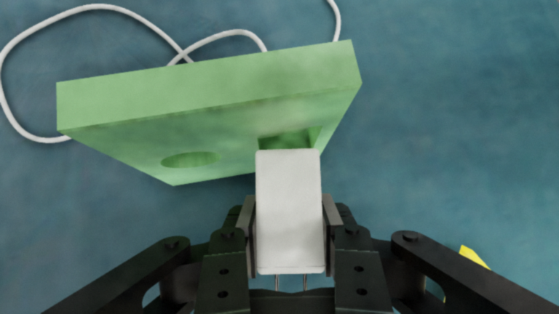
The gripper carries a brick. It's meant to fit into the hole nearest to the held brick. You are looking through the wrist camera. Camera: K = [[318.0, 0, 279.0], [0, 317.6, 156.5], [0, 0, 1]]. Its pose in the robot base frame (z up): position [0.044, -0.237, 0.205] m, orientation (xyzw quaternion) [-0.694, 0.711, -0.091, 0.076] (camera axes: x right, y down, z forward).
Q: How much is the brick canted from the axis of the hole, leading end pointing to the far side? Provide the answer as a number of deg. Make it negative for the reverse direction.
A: -4
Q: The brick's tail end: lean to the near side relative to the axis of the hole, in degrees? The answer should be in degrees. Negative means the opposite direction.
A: -4
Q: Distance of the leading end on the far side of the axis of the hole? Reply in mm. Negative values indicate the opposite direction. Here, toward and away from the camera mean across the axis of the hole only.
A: -2
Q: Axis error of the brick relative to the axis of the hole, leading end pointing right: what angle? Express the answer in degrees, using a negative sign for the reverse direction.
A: 9
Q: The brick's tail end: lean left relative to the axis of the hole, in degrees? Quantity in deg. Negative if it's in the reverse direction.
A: 9
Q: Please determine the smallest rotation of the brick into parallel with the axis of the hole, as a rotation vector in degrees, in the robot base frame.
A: [-1, 5, 8]
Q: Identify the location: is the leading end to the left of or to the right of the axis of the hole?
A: left
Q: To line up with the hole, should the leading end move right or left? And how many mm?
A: 1 mm right
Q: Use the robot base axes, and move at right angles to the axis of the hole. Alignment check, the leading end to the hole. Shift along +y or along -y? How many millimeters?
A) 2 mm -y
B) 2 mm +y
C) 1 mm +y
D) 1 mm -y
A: A
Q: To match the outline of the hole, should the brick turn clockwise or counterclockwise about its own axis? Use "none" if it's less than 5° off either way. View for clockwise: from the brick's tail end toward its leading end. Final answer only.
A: none
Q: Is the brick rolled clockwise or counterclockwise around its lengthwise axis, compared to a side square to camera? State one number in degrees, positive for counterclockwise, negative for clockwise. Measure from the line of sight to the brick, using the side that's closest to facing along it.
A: 0
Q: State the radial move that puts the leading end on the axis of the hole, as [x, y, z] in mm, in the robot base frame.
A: [0.2, -1.6, -1.7]
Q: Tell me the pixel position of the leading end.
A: (287, 156)
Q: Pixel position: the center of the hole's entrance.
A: (288, 144)
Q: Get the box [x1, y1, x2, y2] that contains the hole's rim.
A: [256, 124, 323, 159]
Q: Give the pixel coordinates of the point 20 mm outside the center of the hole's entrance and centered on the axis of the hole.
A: (295, 184)
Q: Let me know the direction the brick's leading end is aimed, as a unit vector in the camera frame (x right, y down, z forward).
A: [-0.03, -0.99, 0.15]
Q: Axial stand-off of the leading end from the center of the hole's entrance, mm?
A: 6 mm
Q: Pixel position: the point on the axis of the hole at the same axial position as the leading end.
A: (290, 156)
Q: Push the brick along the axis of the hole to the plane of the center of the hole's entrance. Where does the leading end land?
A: (284, 144)
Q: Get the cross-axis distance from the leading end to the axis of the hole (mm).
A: 2
